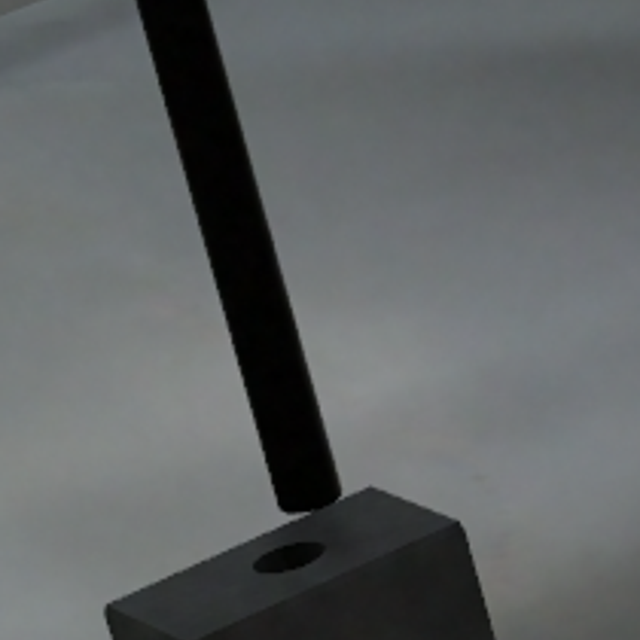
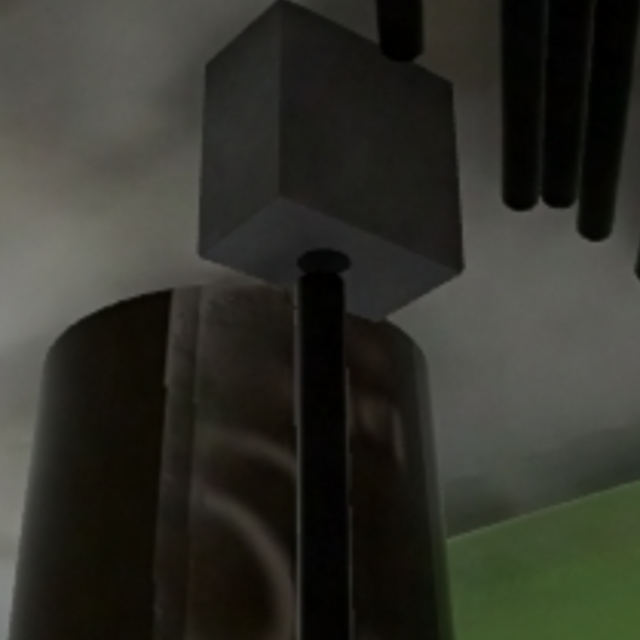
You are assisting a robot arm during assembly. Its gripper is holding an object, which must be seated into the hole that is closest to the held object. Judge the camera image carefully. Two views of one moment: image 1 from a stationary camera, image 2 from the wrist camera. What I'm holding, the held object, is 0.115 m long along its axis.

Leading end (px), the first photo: [310, 499]
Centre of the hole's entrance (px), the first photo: [288, 557]
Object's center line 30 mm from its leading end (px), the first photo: [189, 64]
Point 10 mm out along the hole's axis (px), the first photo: [247, 416]
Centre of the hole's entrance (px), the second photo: [323, 262]
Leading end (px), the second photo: [320, 283]
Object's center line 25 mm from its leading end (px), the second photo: [324, 553]
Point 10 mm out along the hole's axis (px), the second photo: [324, 360]
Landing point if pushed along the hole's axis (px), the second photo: [320, 247]
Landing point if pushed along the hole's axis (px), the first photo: [326, 552]

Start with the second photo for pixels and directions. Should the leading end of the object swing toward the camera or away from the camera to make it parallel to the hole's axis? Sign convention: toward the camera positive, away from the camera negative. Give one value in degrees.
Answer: 1

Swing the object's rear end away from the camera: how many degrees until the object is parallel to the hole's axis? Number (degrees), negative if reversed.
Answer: 1

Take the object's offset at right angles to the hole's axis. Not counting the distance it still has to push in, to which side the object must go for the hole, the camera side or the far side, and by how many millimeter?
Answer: To the far side, 2.6 mm.

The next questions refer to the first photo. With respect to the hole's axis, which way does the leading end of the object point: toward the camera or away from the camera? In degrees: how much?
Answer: Away, 1°
